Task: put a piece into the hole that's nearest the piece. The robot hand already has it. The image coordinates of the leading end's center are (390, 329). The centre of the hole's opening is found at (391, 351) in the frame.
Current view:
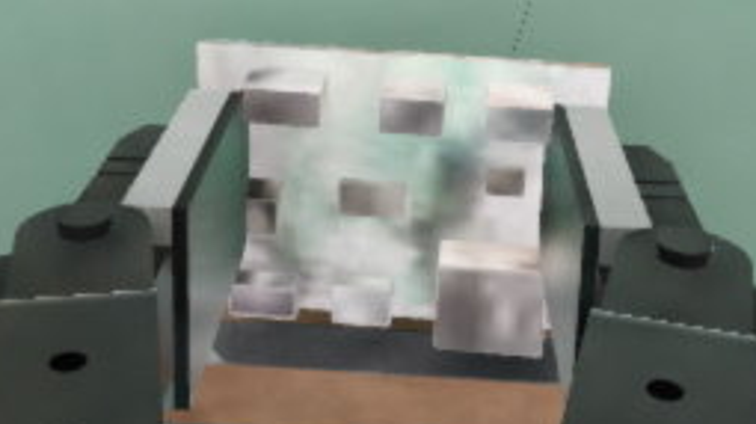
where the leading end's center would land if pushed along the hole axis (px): (390, 342)
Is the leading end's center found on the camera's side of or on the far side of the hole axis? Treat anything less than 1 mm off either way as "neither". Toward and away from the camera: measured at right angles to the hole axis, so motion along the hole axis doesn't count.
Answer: far side
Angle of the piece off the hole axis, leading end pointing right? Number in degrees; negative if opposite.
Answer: -1
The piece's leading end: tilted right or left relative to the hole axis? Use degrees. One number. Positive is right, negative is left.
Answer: -1
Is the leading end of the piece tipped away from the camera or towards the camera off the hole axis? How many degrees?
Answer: away, 10°
